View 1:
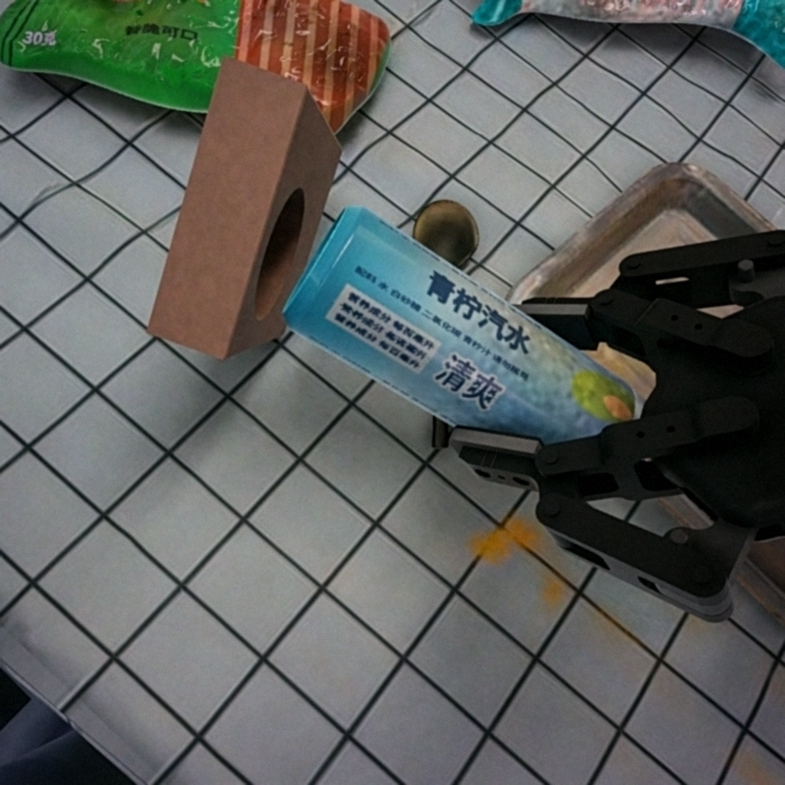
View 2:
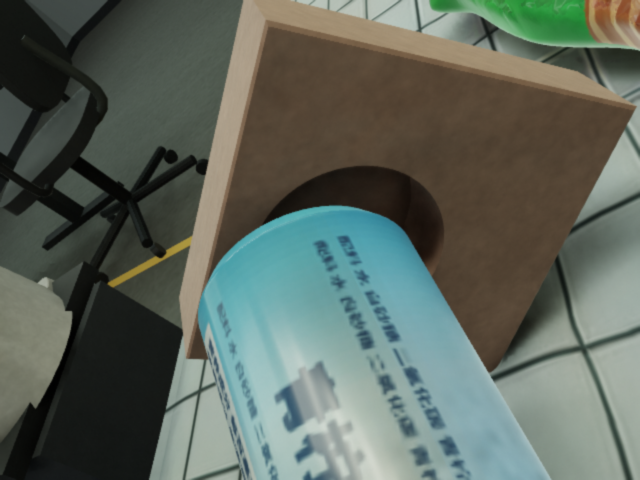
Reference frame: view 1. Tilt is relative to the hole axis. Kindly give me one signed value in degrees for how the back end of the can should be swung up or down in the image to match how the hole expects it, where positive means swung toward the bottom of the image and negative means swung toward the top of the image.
-13°
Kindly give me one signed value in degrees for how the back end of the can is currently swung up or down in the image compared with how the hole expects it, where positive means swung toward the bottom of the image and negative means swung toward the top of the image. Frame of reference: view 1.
+13°
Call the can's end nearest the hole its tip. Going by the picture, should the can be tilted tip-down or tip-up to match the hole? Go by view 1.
tip-down
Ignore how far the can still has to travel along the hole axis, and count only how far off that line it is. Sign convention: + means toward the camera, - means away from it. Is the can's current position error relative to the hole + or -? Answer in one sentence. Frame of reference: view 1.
The error is +.
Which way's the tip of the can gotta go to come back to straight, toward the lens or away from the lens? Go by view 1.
Away
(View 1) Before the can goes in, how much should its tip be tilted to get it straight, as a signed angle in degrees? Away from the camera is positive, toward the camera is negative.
+11°
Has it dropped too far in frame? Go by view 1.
No
